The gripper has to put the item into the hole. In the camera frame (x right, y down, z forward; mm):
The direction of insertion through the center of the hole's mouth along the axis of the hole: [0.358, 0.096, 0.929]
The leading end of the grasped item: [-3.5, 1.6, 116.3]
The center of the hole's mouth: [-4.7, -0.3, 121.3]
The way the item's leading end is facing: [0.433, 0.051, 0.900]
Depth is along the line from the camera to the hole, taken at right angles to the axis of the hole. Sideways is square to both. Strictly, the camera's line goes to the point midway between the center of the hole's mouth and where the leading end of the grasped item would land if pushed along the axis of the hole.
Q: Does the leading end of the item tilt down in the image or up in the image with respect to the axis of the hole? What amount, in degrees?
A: 3 deg up
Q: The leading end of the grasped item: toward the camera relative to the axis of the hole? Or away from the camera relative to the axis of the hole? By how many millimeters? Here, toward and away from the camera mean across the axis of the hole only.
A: 3.3 mm toward
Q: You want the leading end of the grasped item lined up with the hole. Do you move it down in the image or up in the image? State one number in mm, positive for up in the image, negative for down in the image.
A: 1.7
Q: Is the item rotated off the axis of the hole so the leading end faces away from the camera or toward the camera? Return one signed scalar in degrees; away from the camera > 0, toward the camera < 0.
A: -4
